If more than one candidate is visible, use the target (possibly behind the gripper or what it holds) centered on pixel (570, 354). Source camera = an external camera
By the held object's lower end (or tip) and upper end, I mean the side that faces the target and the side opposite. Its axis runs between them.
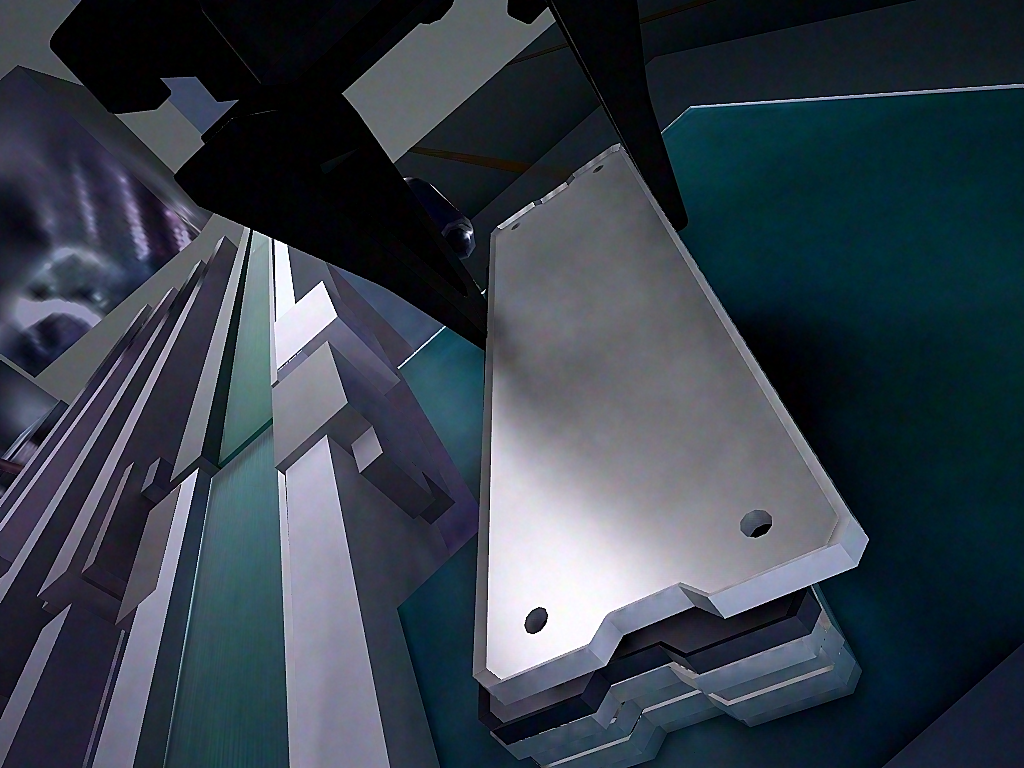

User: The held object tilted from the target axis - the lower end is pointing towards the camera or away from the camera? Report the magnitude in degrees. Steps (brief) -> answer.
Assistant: If it were straight, the held object would be seen about 62° from end-on
It's seen about 63° from end-on
Its upper end leans 63 - 62 = 1° away from the camera, so its lower end points towards the camera
Answer: towards, 1°
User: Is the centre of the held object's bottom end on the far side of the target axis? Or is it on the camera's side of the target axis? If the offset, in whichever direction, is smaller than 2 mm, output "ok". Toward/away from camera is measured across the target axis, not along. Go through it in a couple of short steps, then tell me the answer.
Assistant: Lower end at [586, 314], target at [570, 354]
Gap along the axis ≈ 8.6 mm
Pushed straight on, it lands at [605, 340]
Its miss has a component of 9.0 px towards the camera
Scale that way ≈ 2.13 px/mm
Offset = 9.0 / 2.13 = 4.2 mm
Answer: camera's side
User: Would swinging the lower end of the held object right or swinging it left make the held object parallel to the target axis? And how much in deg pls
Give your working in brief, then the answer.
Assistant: Lower end at [586, 314]
10 mm back along its center line: [562, 282]
If it were straight, that would be at [563, 282]
The difference has a component of 0.4 px left
At about 4.56 px/mm, that's 0.4 / 4.56 = 0.1 mm
Its upper end leans asin(0.1 / 10) = 1° that way, so its lower end points right
Answer: left, 1°
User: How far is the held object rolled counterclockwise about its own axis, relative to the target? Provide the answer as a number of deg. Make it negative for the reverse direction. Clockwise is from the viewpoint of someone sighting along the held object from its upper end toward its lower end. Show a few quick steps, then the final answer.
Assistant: Across its lower end, its midline runs from [495, 370] to [689, 251]
Matched to the target, that would run from [495, 370] to [688, 251]
So it's rolled about 0°
Answer: 0
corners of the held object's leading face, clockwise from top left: [497, 241], [626, 151], [880, 557], [490, 711]
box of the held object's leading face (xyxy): [490, 151, 880, 711]
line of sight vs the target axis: 60°
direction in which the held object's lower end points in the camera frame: [0.58, 0.67, 0.47]
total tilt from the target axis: 1°
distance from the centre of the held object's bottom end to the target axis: 9.6 mm
